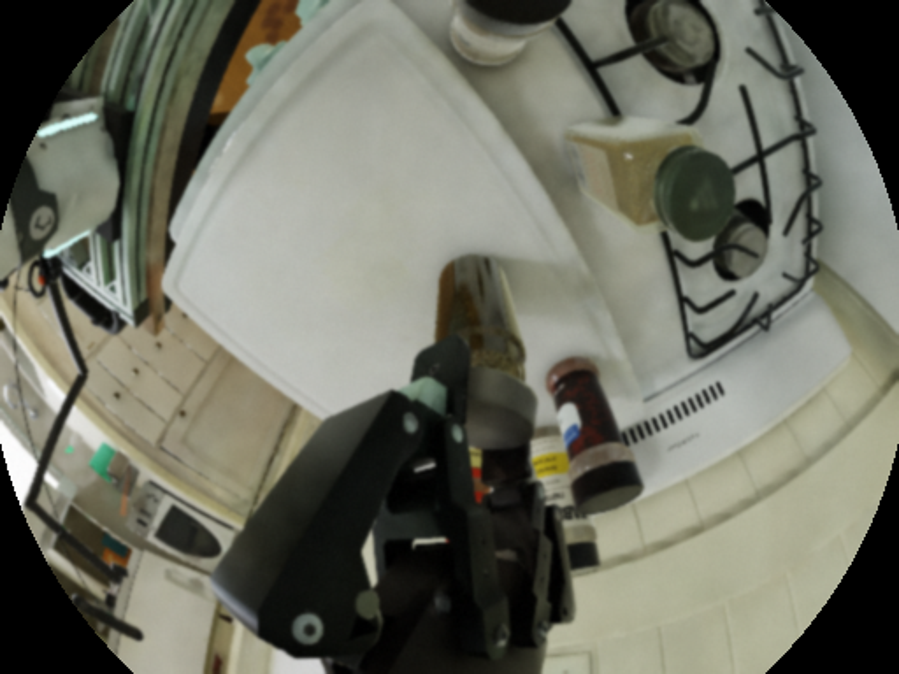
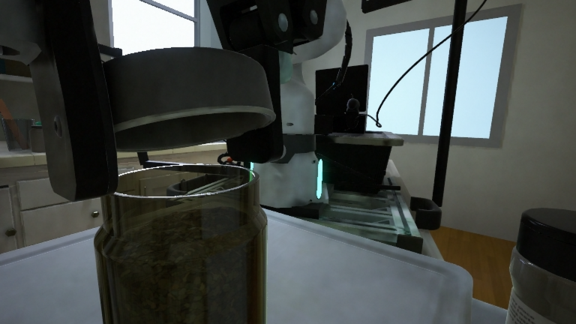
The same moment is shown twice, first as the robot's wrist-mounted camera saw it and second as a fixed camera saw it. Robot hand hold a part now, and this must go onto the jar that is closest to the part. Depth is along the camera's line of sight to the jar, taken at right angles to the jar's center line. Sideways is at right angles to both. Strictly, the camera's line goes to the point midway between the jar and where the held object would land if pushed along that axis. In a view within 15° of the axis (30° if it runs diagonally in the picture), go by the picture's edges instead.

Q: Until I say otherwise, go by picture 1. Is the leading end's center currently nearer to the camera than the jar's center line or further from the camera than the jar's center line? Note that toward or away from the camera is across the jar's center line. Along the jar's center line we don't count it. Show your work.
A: Picture 1: leading end at (482, 398), jar at (481, 382)
Picture 2: leading end at (194, 135), jar at (187, 176)
Let g be the gap along the axis, d the offset away from picture 1's camera, and s the offset to the right in picture 1
s ≈ -0.1 mm
In picture 1 it looks 6.8 mm out along the axis: 0.74 g + 0.67 d = 6.8
In picture 2 it looks 2.2 mm across the axis (right is positive): -1.0 d + 0.03 s = 2.2
Solving: g = 11.2 mm, d = -2.2 mm
=> nearer
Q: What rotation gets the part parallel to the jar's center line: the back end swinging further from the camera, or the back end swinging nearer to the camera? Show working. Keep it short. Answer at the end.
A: If it were straight, the part would be seen about 51° from end-on
It's seen about 60° from end-on
Its back end leans 60 - 51 = 9° further from the camera, so its leading end points nearer to the camera
=> nearer
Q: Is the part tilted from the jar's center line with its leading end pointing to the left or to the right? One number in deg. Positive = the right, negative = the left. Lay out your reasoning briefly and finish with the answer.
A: Leading end at (482, 398)
10 mm back along its center line: (478, 420)
If it were straight, that would be at (484, 418)
The difference has a component of 6.2 px to the left
At about 2.57 px/mm, that's 6.2 / 2.57 = 2.4 mm
Its back end leans asin(2.4 / 10) = 14° that way, so its leading end points to the right
=> 14
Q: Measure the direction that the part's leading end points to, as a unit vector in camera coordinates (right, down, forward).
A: [0.23, -0.74, 0.63]
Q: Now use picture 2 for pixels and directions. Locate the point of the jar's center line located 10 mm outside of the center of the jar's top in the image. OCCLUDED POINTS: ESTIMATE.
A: (185, 139)
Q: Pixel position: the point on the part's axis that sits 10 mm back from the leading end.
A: (186, 98)
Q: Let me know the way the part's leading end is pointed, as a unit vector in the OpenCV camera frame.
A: [0.21, 0.98, 0.00]
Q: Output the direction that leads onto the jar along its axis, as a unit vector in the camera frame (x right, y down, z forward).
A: [-0.02, 0.99, 0.17]
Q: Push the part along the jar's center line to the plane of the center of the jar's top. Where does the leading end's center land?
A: (196, 175)
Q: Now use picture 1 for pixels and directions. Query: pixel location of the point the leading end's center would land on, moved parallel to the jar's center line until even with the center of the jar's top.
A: (481, 378)
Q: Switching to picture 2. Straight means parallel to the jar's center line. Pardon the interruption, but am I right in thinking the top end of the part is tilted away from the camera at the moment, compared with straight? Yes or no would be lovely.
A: Yes
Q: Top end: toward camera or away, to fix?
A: toward
